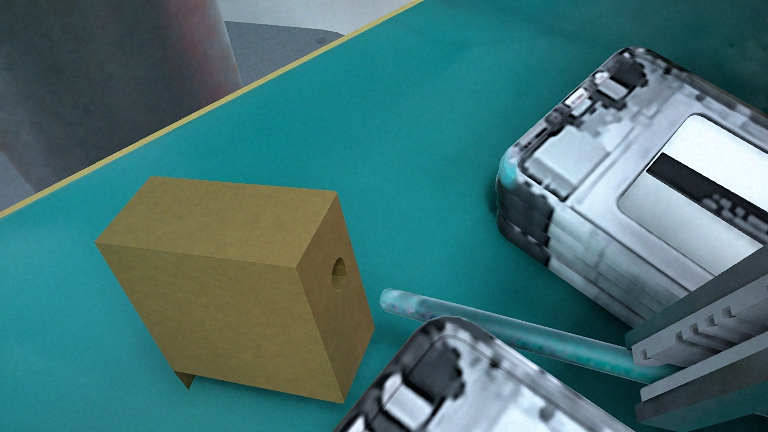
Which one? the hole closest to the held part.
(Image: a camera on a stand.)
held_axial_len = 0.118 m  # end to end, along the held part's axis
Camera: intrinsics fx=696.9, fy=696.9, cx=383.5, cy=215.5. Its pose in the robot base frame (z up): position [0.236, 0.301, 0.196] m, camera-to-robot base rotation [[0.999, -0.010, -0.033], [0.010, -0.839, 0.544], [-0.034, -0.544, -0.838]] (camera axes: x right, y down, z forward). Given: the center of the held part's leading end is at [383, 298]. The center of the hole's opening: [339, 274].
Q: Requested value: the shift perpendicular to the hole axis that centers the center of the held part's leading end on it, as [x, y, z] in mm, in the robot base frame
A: [-2.0, 0.4, 9.5]

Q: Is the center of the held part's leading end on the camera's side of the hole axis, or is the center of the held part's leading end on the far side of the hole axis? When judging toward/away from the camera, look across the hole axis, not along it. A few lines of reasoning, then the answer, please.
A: Leading end at [383, 298], hole at [339, 274]
Gap along the axis ≈ 8.3 mm
Pushed straight in, it lands at [351, 294]
Its miss has a component of 14.1 px away from the camera
Scale that way ≈ 1.62 px/mm
Offset = 14.1 / 1.62 = 8.7 mm
Answer: far side

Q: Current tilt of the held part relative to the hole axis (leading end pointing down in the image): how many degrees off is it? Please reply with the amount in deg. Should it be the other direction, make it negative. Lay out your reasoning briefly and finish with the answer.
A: Leading end at [383, 298]
50 mm back along its center line: [596, 355]
If it were straight, that would be at [600, 328]
The difference has a component of 27.6 px down in the image
At about 4.68 px/mm, that's 27.6 / 4.68 = 5.9 mm
Its back end leans asin(5.9 / 50) = 7° that way, so its leading end points up in the image
Answer: -7

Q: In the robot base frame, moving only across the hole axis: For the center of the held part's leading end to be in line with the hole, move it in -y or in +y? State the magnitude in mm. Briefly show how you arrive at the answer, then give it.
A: Move down in the image ≈ -4.3 mm, along [-0.14, -0.89, -0.44]
Move away from the camera ≈ -8.7 mm, along [0.30, 0.39, -0.87]
y: -4.3 × -0.89 + -8.7 × 0.39 = 0.4 mm
Answer: +y, 0.4 mm

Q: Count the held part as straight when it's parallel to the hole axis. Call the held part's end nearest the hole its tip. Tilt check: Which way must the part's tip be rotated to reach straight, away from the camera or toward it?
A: The tip must be rotated 3° away from the camera.

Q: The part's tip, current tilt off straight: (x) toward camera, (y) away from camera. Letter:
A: x
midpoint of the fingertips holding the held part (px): [656, 381]
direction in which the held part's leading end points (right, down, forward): [-0.93, -0.21, 0.31]
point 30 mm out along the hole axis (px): [465, 290]
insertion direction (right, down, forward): [-0.93, -0.09, 0.34]
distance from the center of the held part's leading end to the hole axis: 9.7 mm
